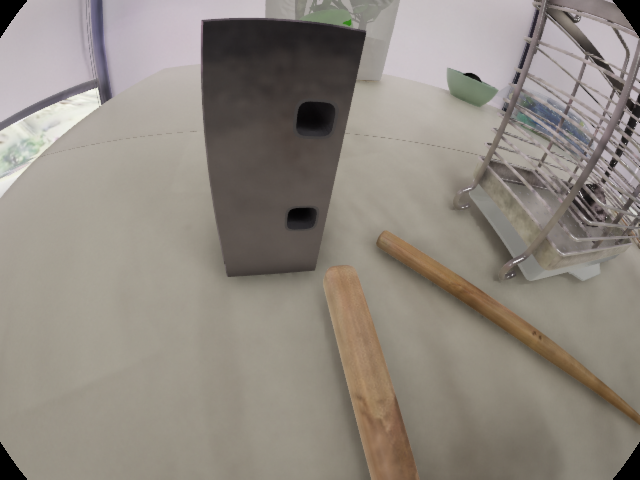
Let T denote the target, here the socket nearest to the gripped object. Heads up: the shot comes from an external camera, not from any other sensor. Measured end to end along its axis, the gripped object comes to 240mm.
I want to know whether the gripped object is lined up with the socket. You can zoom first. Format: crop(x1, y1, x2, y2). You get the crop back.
crop(110, 150, 430, 470)
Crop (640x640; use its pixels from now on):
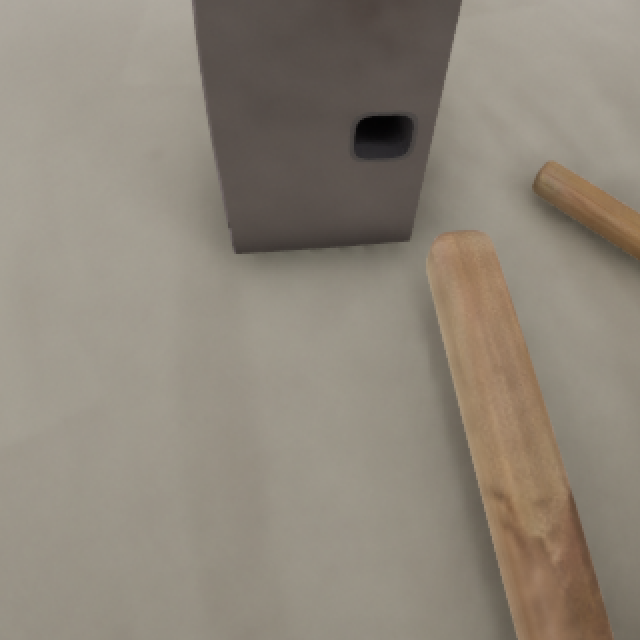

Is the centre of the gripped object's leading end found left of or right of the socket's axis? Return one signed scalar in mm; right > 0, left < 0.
5.5

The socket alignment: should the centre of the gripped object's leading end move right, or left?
Left

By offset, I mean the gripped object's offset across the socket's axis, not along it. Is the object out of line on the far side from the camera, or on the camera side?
On the camera side, 5.8 mm.

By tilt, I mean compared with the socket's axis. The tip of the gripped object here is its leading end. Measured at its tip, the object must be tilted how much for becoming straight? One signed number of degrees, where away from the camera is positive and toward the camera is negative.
+2°

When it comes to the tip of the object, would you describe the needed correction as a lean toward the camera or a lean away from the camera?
Away
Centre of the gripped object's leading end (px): [455, 243]
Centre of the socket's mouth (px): [383, 137]
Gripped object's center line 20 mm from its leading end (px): [501, 406]
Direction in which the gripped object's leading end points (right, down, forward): [-0.20, -0.76, 0.62]
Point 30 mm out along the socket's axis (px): [425, 304]
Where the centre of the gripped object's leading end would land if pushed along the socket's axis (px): [410, 101]
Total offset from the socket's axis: 8.0 mm
